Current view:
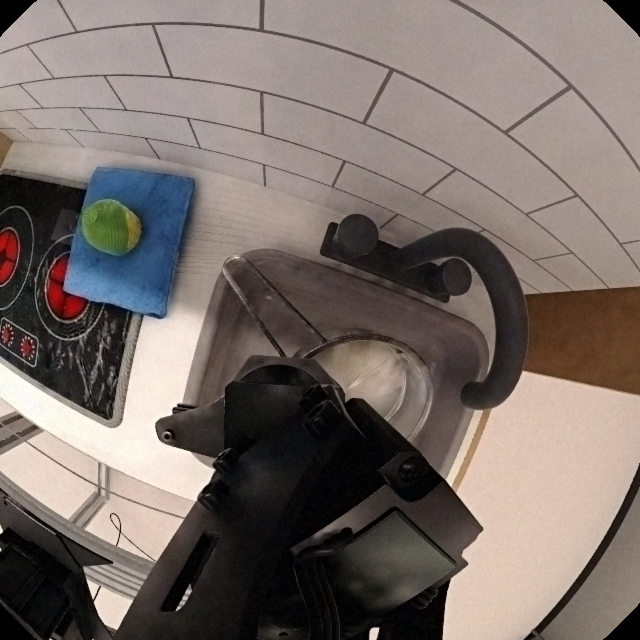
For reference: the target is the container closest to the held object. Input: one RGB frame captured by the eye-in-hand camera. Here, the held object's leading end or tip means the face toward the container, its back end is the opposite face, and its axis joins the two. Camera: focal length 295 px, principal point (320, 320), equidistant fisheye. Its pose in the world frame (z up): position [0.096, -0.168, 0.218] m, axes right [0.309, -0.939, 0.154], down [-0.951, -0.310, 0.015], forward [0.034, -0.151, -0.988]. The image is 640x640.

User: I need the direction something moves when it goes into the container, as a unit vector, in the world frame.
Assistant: [0.00, 0.00, -1.00]

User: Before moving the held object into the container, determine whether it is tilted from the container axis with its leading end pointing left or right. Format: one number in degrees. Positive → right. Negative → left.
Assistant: 1

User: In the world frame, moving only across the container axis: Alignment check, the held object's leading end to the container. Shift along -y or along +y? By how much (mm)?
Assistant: -y, 15.5 mm

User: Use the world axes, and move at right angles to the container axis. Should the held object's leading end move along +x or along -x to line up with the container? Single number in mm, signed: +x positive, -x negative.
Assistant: -11.1

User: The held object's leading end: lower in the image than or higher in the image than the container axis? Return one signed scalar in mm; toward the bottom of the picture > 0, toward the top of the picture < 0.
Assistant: -15.4

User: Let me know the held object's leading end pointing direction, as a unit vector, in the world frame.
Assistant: [0.28, 0.07, -0.96]

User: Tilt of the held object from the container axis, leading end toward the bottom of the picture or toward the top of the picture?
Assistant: Up

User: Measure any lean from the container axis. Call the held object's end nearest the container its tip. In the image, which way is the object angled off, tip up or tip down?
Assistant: Tip up

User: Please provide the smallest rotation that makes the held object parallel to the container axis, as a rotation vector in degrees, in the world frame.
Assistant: [-4, 16, 0]

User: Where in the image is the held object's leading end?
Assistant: (346, 389)

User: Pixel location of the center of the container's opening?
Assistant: (351, 399)

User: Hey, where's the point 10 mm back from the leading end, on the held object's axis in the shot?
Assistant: (349, 397)

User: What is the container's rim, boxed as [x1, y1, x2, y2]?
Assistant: [182, 247, 490, 500]

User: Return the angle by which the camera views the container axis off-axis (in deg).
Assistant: 22 deg

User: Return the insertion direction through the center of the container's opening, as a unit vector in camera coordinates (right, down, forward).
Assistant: [-0.15, -0.01, 0.99]

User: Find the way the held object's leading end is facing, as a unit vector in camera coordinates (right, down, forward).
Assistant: [-0.13, -0.30, 0.95]

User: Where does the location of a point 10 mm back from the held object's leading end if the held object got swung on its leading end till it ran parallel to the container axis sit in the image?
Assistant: (350, 393)

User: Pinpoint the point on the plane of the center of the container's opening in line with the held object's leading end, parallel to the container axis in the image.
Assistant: (337, 380)

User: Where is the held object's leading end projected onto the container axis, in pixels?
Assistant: (362, 410)
